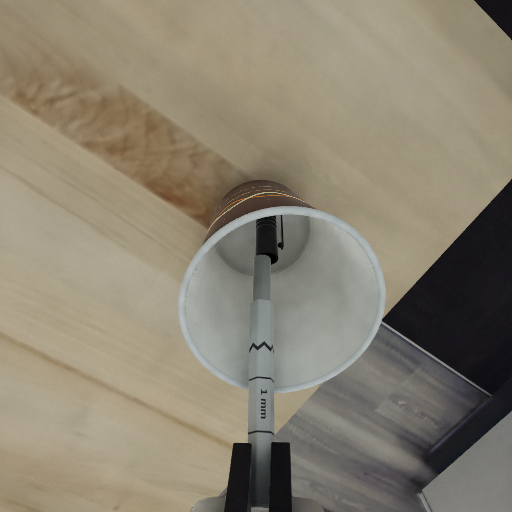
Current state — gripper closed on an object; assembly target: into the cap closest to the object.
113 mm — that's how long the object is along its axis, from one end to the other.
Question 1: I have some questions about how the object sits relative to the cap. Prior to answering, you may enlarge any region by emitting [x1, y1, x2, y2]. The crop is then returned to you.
[200, 230, 300, 330]
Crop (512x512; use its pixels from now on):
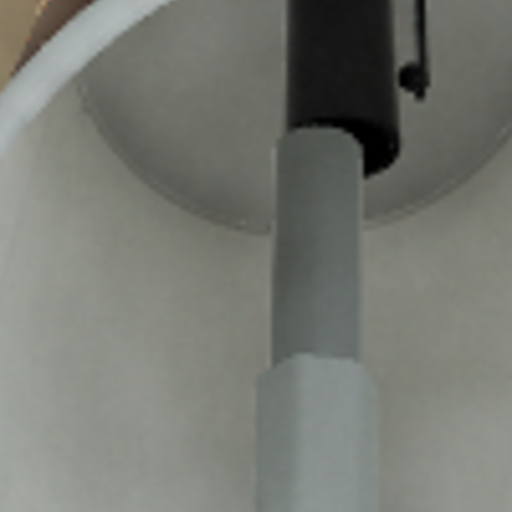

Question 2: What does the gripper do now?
Move the object 3 mm right and 3 mm away from the camera. Then slide it straight in.
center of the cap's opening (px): (341, 149)
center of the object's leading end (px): (317, 151)
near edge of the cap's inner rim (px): (341, 119)
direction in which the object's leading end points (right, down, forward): [0.01, -0.82, 0.58]
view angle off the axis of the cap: 55 degrees
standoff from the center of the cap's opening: 2 mm
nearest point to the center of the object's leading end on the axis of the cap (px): (342, 167)
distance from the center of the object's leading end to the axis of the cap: 4 mm
